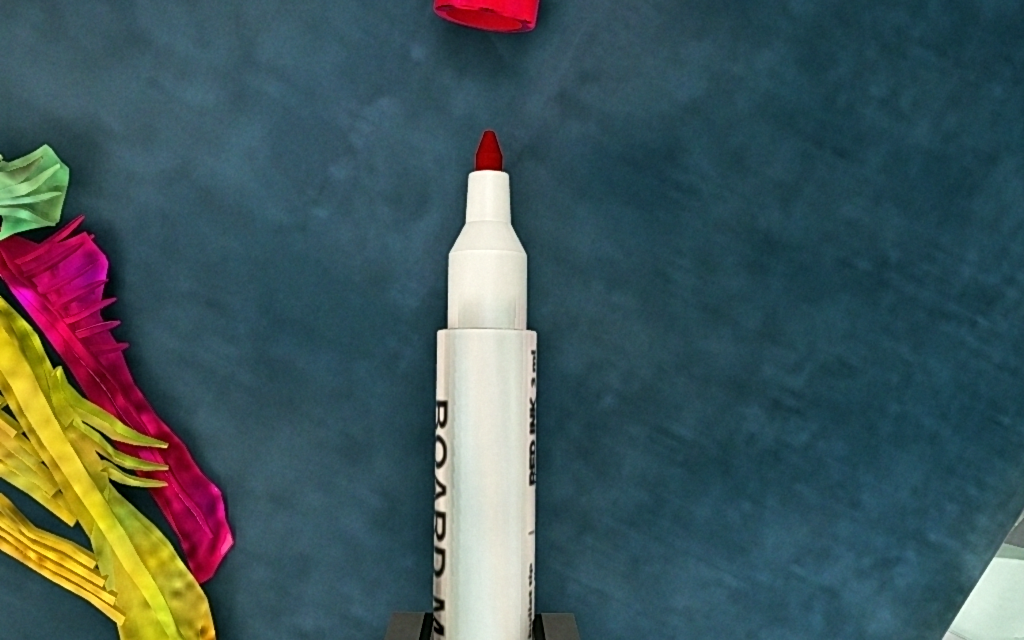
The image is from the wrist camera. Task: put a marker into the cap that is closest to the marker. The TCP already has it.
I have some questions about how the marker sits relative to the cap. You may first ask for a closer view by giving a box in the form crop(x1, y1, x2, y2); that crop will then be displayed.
crop(260, 0, 680, 420)
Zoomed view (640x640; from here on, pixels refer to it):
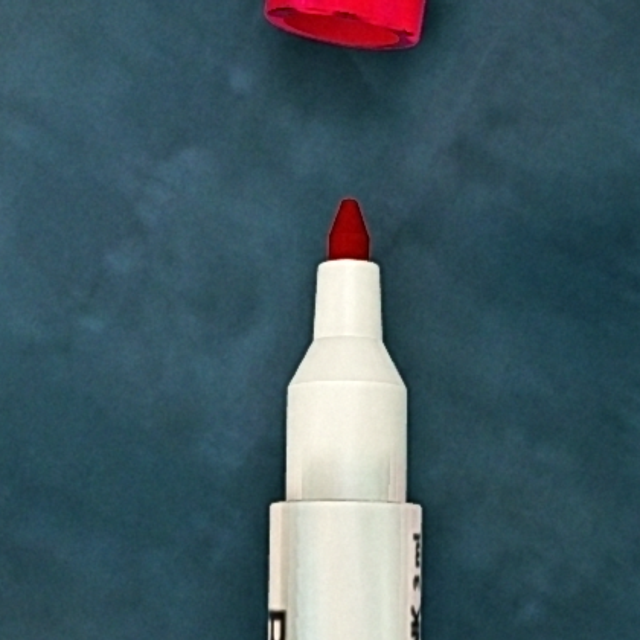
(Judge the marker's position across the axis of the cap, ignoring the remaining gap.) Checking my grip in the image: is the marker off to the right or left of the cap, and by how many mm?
Right, 4 mm
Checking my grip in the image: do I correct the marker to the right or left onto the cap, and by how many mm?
Left, 4 mm
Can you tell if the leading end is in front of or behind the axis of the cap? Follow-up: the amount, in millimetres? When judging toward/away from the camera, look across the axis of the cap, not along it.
in front, 7 mm
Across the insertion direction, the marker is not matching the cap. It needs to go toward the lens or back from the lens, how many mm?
Back from the lens, 7 mm.
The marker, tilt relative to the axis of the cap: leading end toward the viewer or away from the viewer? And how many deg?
away, 10.4 degrees
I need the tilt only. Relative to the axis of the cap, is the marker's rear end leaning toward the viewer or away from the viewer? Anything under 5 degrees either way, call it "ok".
toward
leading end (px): (349, 200)
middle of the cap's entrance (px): (341, 29)
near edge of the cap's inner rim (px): (342, 17)
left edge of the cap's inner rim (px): (282, 19)
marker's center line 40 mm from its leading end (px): (345, 582)
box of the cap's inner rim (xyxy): [283, 13, 399, 45]
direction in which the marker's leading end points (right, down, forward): [0.01, -1.00, 0.07]
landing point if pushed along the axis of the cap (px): (377, 21)
